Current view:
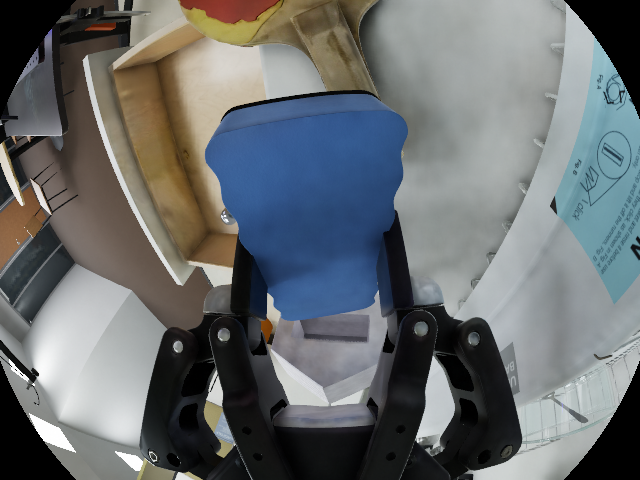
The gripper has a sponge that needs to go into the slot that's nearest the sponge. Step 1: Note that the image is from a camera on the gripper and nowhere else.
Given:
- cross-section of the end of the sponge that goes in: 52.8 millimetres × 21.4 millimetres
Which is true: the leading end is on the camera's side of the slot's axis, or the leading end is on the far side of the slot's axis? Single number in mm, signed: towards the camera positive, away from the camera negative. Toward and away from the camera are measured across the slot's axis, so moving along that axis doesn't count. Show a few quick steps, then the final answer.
Leading end at (326, 299), slot at (331, 326)
Gap along the axis ≈ 33.0 mm
Pushed straight in, it lands at (330, 326)
Its miss has a component of 0.1 px towards the camera
Scale that way ≈ 1.24 px/mm
Offset = 0.1 / 1.24 = 0.1 mm
Answer: 0.1
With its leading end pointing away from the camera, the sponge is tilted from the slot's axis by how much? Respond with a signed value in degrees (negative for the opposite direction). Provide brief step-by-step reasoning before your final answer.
If it were straight, the sponge would be seen about 36° from end-on
It's seen about 27° from end-on
Its back end leans 36 - 27 = 9° towards the camera, so its leading end points away from the camera
Answer: 9
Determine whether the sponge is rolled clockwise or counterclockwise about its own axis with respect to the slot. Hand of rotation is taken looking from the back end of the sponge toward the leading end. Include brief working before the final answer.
Across its leading end, its midline runs from (287, 305) to (365, 292)
Matched to the slot, that would run from (288, 296) to (366, 301)
So it's rolled about 16° counterclockwise
Answer: Counterclockwise
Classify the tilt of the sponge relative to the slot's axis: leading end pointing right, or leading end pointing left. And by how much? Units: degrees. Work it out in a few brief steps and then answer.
Leading end at (326, 299)
50 mm back along its center line: (319, 243)
If it were straight, that would be at (316, 231)
The difference has a component of 1.3 px right
At about 2.37 px/mm, that's 1.3 / 2.37 = 0.5 mm
Its back end leans asin(0.5 / 50) = 1° that way, so its leading end points left
Answer: 1° left
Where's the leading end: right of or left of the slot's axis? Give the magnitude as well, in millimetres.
0.2 mm left
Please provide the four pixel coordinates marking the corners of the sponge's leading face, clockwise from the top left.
(286, 290), (360, 277), (369, 308), (289, 322)
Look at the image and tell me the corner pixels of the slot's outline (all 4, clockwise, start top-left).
(296, 311), (370, 314), (369, 342), (290, 337)
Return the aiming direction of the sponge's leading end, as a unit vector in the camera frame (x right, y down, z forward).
[0.08, 0.66, 0.75]
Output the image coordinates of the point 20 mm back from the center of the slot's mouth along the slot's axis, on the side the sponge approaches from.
(328, 311)
